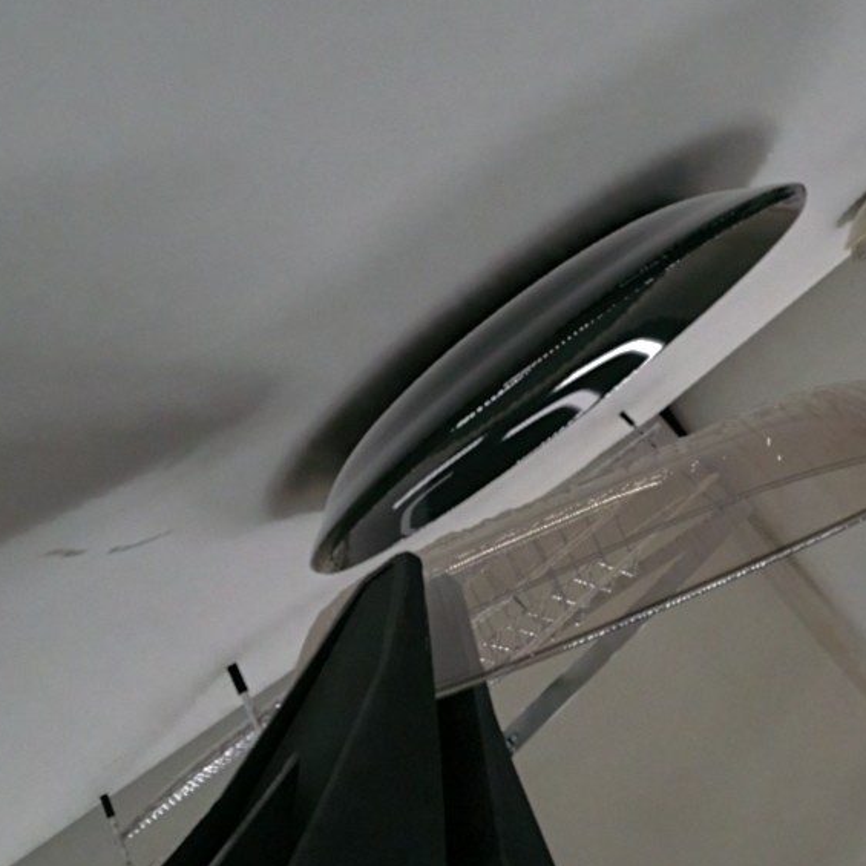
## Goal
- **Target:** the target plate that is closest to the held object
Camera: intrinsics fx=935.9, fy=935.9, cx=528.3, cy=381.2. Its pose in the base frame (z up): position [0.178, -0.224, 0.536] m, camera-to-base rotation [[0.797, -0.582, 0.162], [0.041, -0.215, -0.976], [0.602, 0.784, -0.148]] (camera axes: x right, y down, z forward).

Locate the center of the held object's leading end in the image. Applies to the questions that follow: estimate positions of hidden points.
(582, 480)

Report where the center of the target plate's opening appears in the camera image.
(568, 392)

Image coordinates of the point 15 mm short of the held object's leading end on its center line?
(609, 542)

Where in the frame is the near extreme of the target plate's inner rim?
(547, 351)

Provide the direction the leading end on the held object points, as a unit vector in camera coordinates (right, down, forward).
[-0.38, -0.91, 0.14]

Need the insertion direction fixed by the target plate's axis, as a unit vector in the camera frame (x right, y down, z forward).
[-0.60, -0.78, 0.15]

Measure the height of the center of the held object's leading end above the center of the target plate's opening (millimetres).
21

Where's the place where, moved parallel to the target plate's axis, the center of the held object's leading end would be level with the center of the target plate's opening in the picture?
(526, 406)

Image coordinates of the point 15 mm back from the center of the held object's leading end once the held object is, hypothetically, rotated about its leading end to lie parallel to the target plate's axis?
(623, 534)

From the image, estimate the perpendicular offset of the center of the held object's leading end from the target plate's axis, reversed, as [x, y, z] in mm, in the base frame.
[15.0, -27.5, 0.0]

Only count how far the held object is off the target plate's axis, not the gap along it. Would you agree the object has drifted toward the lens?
Yes

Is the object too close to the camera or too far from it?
Too close

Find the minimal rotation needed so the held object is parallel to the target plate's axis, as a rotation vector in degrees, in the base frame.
[-3, 14, 0]

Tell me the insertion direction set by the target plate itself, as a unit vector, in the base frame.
[0.00, 0.00, -1.00]

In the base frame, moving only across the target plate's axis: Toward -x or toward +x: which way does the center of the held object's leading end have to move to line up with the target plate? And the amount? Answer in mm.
15 mm +x

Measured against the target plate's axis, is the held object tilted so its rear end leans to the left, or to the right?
left

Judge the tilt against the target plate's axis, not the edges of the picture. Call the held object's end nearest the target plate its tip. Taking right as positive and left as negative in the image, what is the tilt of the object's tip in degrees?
14.7°
